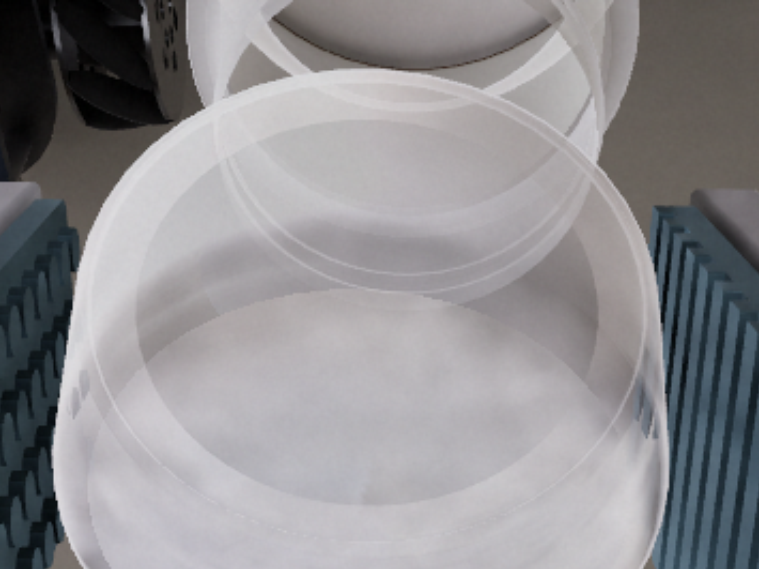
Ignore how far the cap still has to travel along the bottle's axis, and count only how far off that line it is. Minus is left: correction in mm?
2.7 mm
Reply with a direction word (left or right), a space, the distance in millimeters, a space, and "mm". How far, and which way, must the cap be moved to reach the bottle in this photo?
right 2.7 mm
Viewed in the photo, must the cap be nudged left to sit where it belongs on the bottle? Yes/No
No
